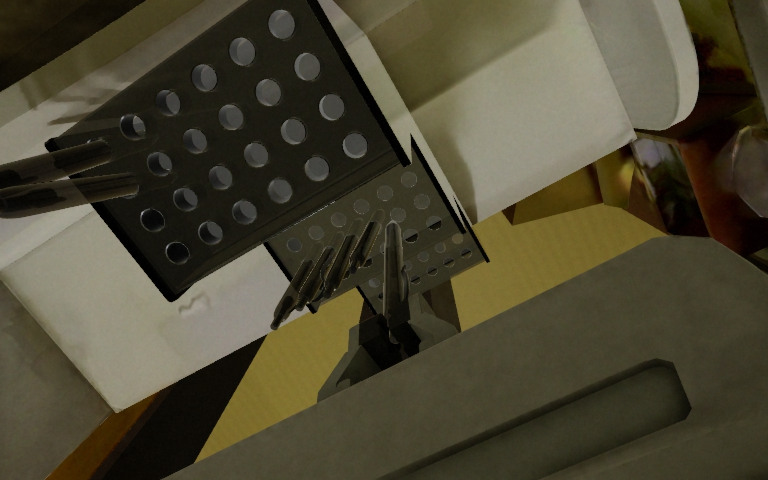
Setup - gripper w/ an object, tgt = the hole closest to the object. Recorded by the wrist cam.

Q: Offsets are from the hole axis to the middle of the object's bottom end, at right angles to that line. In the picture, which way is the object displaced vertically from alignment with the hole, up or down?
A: Up
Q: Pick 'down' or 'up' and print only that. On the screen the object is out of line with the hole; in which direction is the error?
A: up
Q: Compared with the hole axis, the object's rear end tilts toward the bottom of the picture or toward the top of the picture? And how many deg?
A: down, 3°
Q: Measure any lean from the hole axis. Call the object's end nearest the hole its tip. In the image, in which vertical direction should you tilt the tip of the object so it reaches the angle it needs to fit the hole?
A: Down
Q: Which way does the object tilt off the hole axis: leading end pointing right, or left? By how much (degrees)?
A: left, 2°
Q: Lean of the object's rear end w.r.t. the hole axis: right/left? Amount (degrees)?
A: right, 2°
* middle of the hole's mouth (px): (397, 215)
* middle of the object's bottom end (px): (392, 222)
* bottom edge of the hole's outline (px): (397, 222)
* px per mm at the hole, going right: 1.3
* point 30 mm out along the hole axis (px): (396, 226)
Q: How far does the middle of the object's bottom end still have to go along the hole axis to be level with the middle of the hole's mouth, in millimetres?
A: Can't tell exactly at this size: roughly 18 to 54 mm. A closer look would help.
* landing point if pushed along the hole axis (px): (394, 209)
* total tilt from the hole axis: 4°
